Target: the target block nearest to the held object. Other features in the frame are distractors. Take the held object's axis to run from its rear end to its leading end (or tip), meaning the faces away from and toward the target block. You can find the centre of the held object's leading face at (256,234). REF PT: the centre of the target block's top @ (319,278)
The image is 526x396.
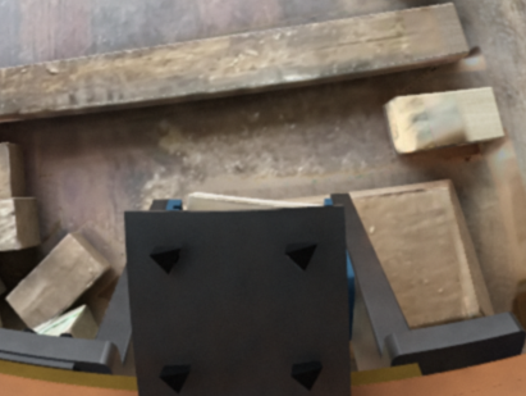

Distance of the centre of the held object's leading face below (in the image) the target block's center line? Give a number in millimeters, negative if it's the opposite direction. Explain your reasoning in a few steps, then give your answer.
Leading end at (256,234), target block at (319,278)
Gap along the axis ≈ 16.5 mm
Pushed straight on, it lands at (257,230)
Its miss has a component of 48.8 px up in the image
Scale that way ≈ 2.64 px/mm
Offset = 48.8 / 2.64 = 18.5 mm
Final answer: -18.5
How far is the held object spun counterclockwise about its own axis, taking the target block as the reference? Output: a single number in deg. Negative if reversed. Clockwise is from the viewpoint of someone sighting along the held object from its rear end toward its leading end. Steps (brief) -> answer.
Across its leading end, its midline runs from (191,227) to (321,240)
Matched to the target block, that would run from (191,239) to (321,228)
So it's rolled about 11° clockwise
Final answer: -11
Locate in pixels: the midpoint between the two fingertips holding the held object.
(252,231)
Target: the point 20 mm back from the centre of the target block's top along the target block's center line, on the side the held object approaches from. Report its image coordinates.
(324,289)
